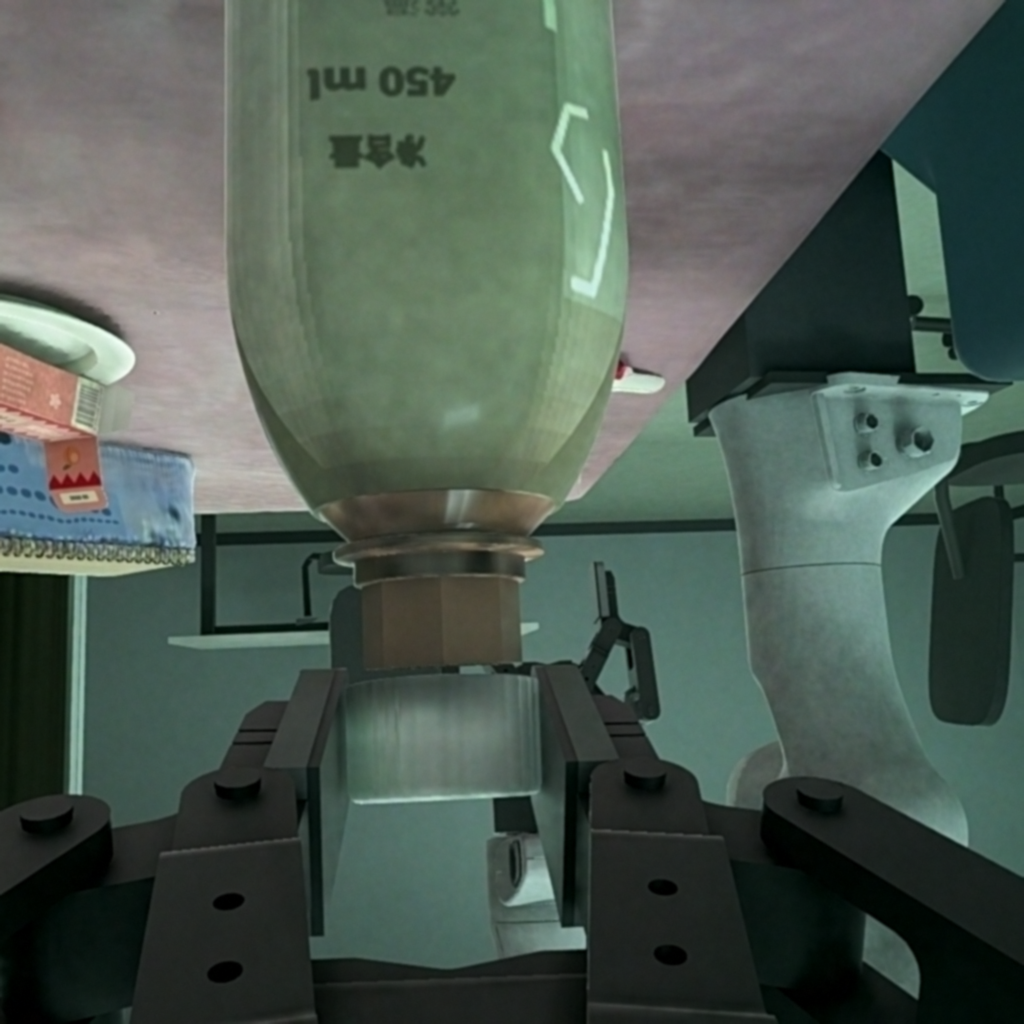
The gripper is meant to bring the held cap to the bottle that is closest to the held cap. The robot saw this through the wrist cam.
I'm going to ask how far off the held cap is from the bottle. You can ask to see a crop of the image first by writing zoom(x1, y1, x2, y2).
zoom(220, 590, 560, 930)
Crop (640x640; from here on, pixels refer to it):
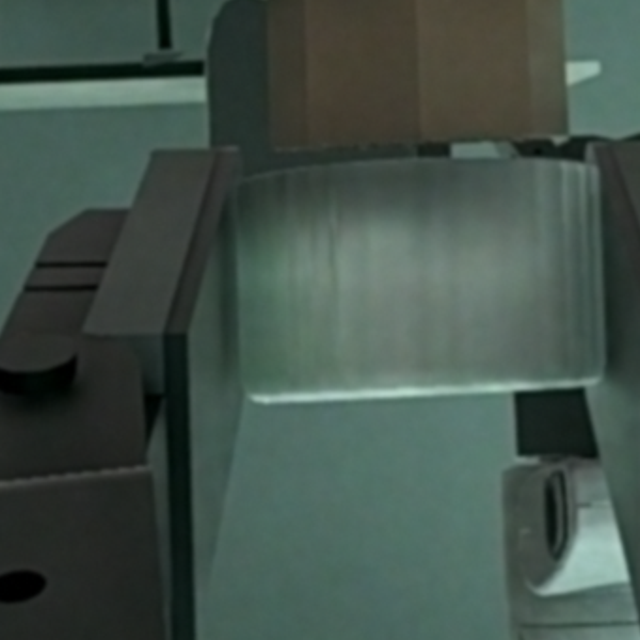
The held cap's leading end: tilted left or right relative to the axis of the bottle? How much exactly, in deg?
0°
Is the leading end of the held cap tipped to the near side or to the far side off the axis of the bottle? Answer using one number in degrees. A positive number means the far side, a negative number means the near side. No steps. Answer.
6
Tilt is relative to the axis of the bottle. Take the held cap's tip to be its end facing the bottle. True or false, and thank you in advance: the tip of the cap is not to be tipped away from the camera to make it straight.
True
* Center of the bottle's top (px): [421, 143]
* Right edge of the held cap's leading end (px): [601, 170]
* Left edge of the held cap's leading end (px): [236, 185]
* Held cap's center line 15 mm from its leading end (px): [425, 374]
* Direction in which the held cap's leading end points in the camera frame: [-0.05, -0.96, 0.26]
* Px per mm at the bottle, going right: 12.6
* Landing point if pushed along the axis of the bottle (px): [418, 144]
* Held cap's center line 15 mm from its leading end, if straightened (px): [426, 373]
